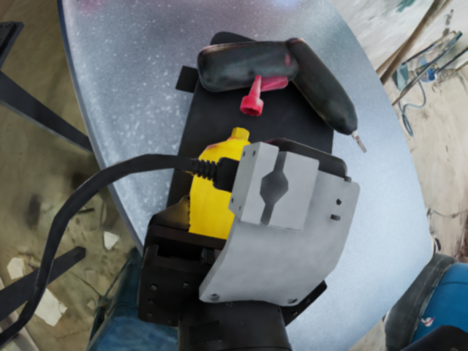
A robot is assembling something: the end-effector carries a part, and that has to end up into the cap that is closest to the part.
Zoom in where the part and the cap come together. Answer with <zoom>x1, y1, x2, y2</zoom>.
<zoom>190, 100, 290, 200</zoom>
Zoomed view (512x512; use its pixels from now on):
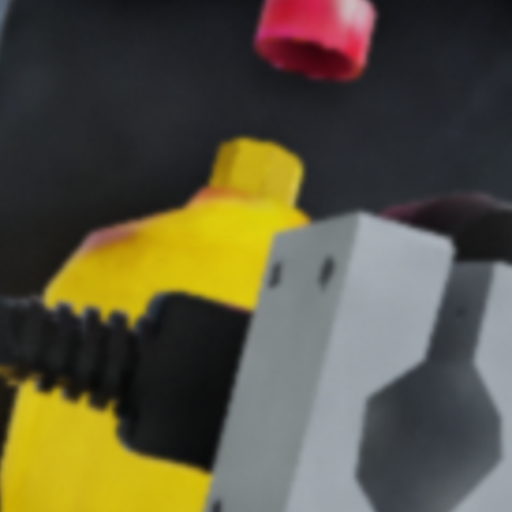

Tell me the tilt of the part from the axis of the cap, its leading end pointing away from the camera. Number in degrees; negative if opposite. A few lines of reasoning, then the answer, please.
If it were straight, the part would be seen about 75° from end-on
It's seen about 67° from end-on
Its back end leans 75 - 67 = 8° toward the camera, so its leading end points away from the camera
Answer: 8

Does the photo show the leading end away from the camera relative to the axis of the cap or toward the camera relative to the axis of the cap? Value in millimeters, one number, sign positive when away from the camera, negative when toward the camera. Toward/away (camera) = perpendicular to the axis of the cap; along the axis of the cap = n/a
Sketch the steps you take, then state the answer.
Leading end at (261, 158), cap at (308, 57)
Gap along the axis ≈ 19.3 mm
Pushed straight in, it lands at (287, 60)
Its miss has a component of 7.7 px away from the camera
Scale that way ≈ 1.86 px/mm
Offset = 7.7 / 1.86 = 4.1 mm
Answer: 4.1

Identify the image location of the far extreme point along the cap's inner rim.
(304, 72)

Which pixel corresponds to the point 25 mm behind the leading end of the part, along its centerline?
(228, 289)

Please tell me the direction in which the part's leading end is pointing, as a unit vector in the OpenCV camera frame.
[0.24, -0.95, 0.20]

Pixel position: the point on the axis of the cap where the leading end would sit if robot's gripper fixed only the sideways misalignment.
(281, 158)

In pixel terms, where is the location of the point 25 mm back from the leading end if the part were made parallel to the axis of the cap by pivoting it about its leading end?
(225, 293)
